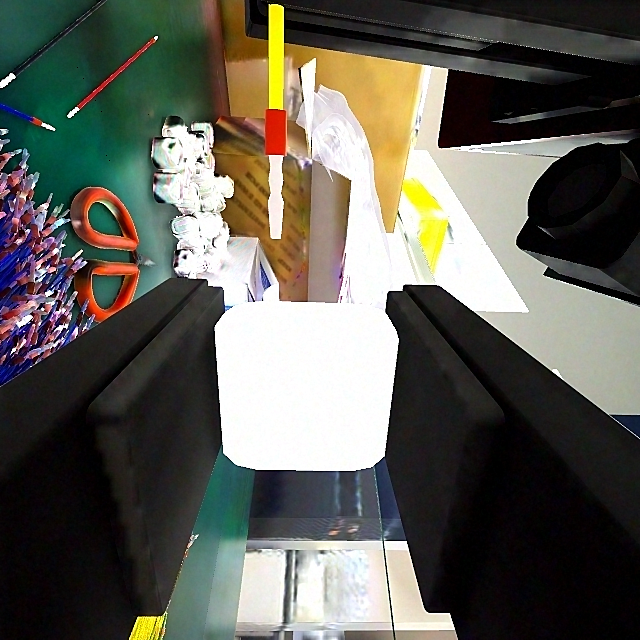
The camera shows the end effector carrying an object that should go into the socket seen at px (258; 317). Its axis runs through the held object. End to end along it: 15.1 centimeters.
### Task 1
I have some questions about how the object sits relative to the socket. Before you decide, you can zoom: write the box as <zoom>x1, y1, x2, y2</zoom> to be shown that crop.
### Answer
<zoom>90, 50, 470, 430</zoom>
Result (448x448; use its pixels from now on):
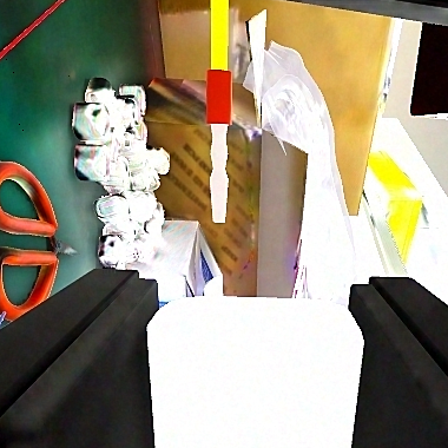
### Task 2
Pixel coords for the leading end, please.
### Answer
(219, 221)
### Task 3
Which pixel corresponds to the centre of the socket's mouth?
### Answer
(198, 315)
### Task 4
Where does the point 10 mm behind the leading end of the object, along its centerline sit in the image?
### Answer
(219, 141)
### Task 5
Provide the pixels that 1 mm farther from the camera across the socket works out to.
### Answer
2.5
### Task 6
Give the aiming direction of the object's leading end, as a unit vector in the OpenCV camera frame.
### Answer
[-0.05, 0.93, 0.37]
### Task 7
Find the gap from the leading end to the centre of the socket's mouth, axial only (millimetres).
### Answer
12.7
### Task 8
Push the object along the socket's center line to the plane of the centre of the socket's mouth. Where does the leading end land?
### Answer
(219, 311)
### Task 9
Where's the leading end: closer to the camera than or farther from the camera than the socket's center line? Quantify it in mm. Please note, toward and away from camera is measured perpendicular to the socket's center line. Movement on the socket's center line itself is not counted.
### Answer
1.8 mm farther
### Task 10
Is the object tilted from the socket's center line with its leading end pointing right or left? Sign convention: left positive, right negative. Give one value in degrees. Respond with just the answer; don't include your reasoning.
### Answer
1
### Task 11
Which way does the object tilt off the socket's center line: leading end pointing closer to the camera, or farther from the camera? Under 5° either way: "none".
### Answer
none
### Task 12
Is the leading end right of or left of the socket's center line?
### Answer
right
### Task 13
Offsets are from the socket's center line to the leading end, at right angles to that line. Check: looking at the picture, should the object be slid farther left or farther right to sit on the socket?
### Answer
Farther left
